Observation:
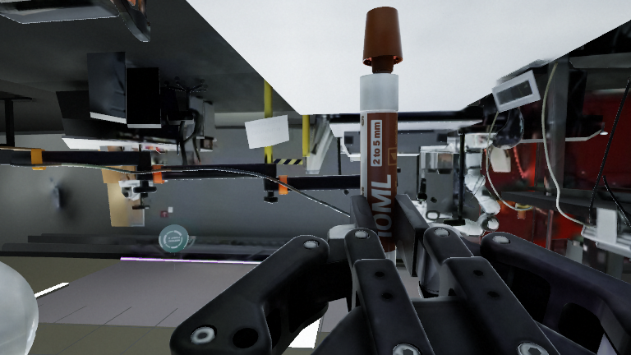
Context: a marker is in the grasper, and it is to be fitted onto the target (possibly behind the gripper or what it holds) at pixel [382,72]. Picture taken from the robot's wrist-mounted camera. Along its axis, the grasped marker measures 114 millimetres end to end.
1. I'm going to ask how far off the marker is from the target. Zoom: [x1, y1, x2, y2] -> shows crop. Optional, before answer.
[320, 50, 460, 190]
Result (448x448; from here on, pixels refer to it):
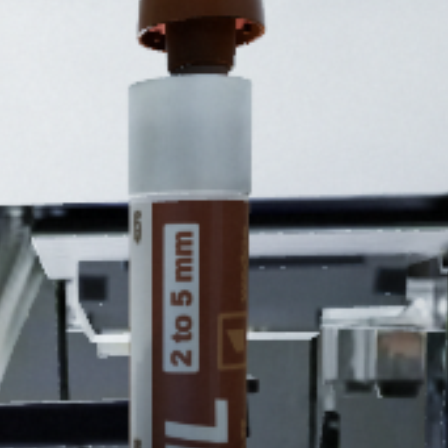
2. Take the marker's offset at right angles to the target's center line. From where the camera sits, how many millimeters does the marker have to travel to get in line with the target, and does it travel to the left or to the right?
1.7 mm, to the right
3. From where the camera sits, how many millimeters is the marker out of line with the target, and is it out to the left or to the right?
1.7 mm, to the left
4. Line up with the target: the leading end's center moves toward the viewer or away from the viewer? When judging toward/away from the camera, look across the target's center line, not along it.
Away
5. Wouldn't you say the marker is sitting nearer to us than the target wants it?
Yes
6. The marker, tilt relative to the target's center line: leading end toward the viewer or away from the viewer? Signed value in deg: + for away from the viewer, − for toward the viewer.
-5
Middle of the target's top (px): (200, 72)
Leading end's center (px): (189, 84)
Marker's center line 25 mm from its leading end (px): (188, 259)
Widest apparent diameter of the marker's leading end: 125 px
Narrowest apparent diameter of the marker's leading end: 19 px
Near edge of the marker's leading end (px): (188, 74)
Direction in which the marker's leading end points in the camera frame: [-0.02, -0.99, -0.13]
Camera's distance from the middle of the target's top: 17.8 cm
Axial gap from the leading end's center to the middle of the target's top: 3.0 mm
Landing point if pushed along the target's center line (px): (189, 63)
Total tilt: 6°
